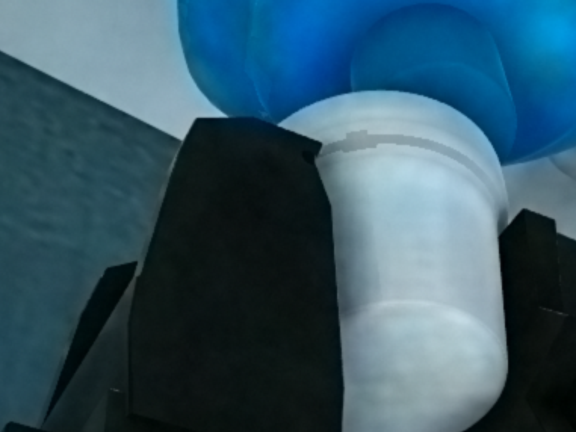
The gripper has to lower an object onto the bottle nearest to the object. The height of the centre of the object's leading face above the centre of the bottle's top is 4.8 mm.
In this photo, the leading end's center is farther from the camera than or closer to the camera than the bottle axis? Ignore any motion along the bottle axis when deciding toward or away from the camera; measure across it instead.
Farther
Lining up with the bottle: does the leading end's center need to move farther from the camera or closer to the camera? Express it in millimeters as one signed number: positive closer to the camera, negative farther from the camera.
+2
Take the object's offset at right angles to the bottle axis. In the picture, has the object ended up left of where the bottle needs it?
Yes
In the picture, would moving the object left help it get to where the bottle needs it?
No
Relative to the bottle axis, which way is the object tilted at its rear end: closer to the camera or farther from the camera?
Farther
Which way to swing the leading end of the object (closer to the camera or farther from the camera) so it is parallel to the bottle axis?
Farther
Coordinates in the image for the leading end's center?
(370, 192)
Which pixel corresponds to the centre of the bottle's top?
(438, 133)
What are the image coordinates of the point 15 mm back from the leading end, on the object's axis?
(385, 306)
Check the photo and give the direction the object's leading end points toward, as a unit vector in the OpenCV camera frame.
[-0.08, -0.69, 0.72]
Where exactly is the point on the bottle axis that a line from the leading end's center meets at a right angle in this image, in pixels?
(443, 161)
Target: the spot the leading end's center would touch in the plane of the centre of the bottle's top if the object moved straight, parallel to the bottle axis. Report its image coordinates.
(367, 163)
